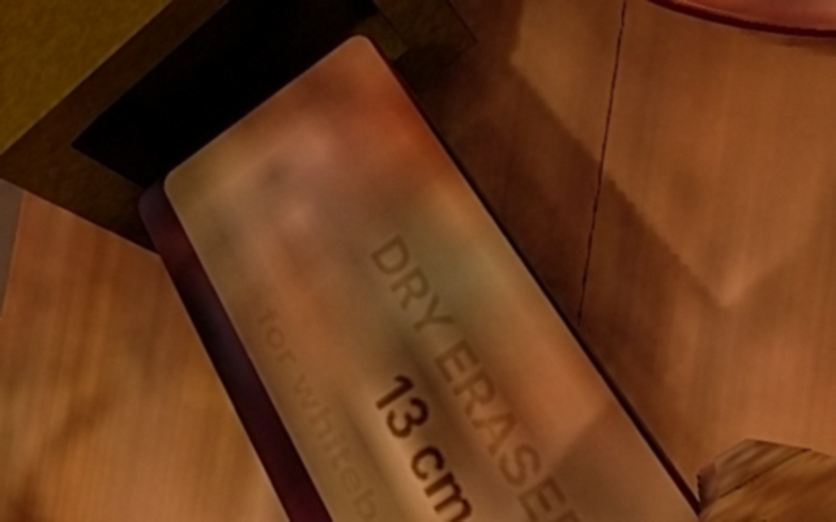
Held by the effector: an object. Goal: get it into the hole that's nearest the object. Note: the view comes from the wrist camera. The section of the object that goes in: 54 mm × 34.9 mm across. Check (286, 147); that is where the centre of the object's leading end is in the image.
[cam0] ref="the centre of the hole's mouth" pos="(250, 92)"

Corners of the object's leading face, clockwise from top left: (132, 194), (358, 26), (419, 106), (226, 246)
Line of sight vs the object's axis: 57 deg
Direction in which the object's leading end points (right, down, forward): [-0.49, -0.78, 0.39]
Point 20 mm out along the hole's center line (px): (291, 163)
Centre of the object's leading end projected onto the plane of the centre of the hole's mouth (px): (277, 133)
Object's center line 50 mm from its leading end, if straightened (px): (399, 340)
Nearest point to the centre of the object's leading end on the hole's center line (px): (259, 107)
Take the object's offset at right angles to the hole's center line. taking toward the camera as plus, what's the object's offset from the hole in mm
-13 mm
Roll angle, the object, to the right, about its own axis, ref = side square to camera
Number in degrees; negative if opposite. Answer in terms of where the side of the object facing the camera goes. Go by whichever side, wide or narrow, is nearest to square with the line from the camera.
-11
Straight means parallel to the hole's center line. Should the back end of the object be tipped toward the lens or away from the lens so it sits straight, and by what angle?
Toward the lens, 8°
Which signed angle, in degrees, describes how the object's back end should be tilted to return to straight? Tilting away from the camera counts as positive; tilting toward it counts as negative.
-8°
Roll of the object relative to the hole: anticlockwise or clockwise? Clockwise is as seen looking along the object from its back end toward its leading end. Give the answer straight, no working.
Clockwise
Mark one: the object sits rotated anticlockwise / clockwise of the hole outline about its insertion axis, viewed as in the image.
clockwise
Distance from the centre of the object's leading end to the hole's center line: 14 mm
